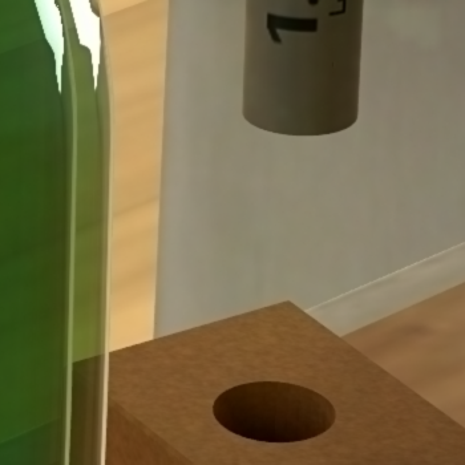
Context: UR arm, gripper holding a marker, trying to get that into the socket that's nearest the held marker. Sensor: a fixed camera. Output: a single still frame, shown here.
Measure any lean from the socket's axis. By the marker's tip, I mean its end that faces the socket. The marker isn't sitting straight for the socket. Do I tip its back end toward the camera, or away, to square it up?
Toward
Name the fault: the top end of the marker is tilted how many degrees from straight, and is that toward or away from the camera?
6 degrees away from the camera
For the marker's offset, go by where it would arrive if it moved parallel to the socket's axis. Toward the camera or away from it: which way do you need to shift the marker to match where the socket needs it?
Toward
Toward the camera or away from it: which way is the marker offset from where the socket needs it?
Away
